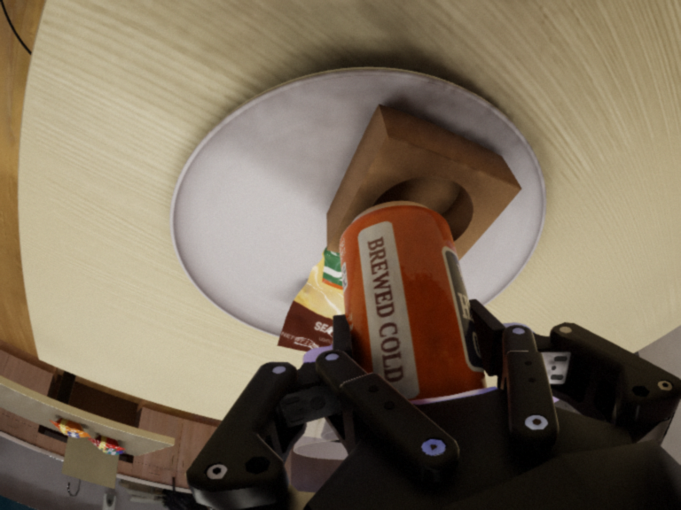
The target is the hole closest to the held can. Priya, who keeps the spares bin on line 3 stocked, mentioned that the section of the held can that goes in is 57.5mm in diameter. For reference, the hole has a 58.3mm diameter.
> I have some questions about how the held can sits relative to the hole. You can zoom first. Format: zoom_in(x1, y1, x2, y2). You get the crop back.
zoom_in(220, 100, 590, 470)
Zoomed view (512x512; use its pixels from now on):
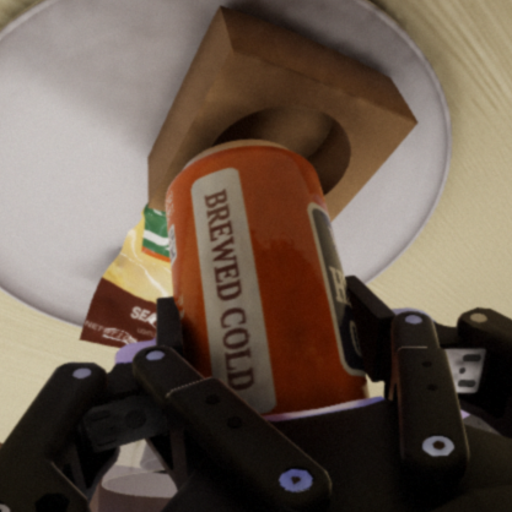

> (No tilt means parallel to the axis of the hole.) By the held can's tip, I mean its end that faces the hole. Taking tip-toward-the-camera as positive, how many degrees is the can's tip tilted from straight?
10 degrees

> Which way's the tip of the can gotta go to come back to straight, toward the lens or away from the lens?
Away

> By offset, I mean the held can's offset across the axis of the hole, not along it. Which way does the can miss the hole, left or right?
left

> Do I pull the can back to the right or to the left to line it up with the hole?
right

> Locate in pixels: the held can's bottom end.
[239, 177]

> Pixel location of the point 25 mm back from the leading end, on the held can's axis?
[249, 234]

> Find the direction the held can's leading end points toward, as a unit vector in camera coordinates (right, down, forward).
[-0.08, -0.86, 0.51]

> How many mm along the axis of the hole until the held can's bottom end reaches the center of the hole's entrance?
4.8 mm

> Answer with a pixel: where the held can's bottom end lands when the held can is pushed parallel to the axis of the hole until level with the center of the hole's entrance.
[237, 168]

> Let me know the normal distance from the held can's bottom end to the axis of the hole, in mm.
16.5
